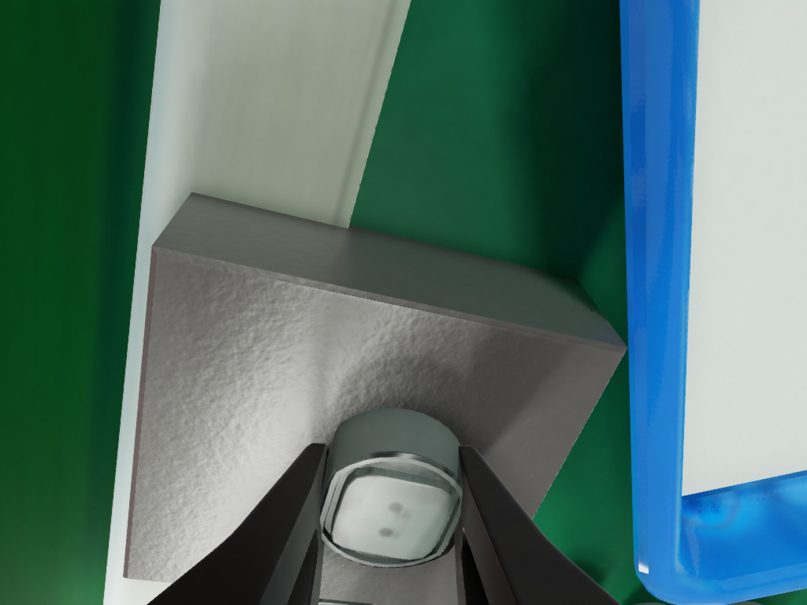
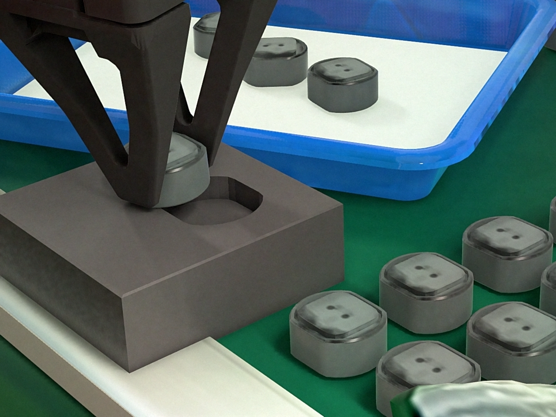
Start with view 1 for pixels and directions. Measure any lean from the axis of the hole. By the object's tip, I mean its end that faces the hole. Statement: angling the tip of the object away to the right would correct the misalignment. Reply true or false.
false
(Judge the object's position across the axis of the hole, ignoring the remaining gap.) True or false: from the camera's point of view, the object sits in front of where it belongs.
True
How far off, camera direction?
16.3 mm too close to the camera.
